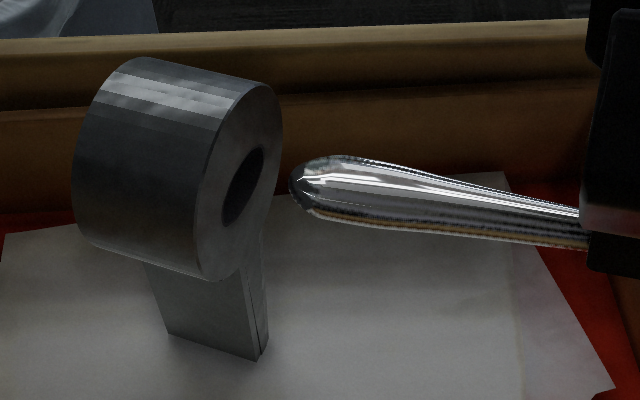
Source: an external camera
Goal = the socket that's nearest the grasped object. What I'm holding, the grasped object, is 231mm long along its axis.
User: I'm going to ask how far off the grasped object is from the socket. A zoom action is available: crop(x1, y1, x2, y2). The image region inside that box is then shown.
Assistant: crop(150, 0, 540, 390)
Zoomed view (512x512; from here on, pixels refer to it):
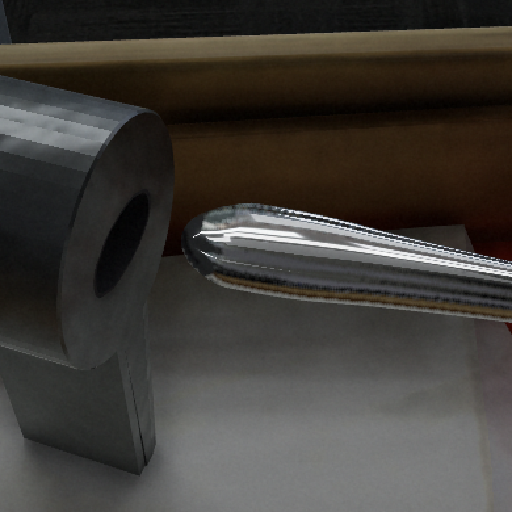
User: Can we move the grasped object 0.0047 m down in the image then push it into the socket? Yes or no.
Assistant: No. Tilt the grasped object's rear end 3 deg down in the image and 4 deg away from the camera, pivoting on its leading end. Then make that move, and push it straight in.
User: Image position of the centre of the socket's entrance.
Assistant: (123, 241)
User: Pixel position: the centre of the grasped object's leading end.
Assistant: (183, 234)
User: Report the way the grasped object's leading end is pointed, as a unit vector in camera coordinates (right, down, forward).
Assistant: [-0.93, -0.19, 0.32]
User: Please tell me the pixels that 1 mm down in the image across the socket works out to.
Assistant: 4.8
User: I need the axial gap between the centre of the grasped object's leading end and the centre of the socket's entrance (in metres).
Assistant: 0.0122 m
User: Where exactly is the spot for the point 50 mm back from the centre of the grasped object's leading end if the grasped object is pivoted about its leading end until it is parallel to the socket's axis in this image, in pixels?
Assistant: (423, 296)
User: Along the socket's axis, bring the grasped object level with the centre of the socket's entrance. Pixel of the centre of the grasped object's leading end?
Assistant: (129, 220)
